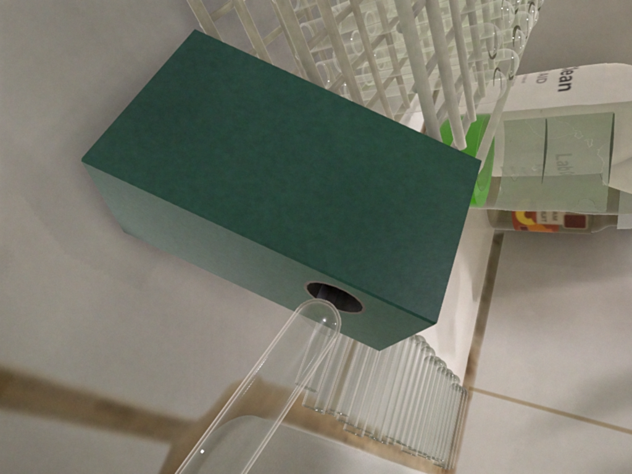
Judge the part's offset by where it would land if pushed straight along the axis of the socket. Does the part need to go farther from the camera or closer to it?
Closer to the camera, by 3.5 mm.

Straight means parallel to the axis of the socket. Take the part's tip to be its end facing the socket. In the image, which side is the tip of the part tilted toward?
Right

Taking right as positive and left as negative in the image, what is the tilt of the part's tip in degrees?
12°

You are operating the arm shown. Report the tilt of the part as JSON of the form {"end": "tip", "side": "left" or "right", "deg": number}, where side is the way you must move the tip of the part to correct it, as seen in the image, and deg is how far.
{"end": "tip", "side": "left", "deg": 12}
